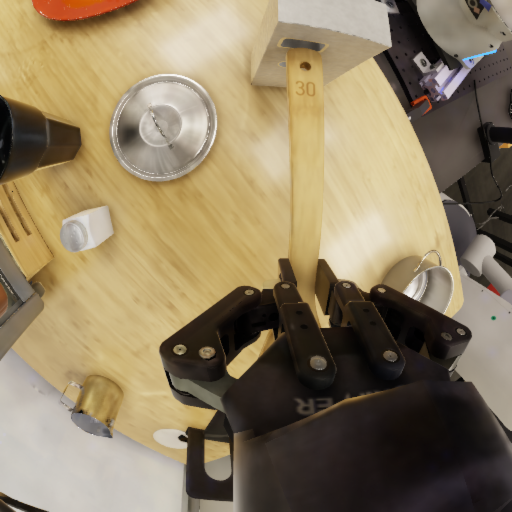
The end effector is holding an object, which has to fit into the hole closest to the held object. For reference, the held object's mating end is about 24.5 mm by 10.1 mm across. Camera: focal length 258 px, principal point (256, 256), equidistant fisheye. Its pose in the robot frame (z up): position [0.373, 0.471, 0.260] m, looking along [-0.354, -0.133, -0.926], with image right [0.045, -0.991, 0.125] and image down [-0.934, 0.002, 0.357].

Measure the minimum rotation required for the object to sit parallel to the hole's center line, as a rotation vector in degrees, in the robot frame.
[0, -8, 1]
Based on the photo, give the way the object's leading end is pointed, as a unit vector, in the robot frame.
[0.99, 0.02, -0.15]
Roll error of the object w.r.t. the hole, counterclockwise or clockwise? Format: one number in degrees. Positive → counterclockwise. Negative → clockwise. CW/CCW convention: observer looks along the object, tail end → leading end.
7
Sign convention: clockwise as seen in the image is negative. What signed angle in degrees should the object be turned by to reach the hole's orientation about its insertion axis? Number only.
-7
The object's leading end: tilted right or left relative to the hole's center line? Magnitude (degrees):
Left, 1°
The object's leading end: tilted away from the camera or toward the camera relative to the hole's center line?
Away
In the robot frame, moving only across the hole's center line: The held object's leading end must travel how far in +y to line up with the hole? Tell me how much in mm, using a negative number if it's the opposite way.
1
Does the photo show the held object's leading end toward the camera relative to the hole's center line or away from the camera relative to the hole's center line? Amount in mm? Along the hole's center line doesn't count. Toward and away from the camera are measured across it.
Away, 4 mm
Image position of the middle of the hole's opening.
(302, 45)
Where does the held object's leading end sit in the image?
(303, 50)
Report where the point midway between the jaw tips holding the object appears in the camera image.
(300, 270)
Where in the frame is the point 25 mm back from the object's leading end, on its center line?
(304, 79)
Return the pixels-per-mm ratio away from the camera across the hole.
0.6
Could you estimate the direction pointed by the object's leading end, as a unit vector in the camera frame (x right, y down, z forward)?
[0.01, -0.98, -0.22]
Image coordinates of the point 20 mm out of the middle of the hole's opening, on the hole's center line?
(303, 69)
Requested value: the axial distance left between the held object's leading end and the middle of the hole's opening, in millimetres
3 mm
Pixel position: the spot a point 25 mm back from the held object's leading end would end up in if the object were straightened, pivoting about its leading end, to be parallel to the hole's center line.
(303, 80)
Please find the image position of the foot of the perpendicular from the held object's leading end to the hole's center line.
(302, 48)
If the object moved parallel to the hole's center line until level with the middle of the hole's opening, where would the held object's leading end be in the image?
(303, 47)
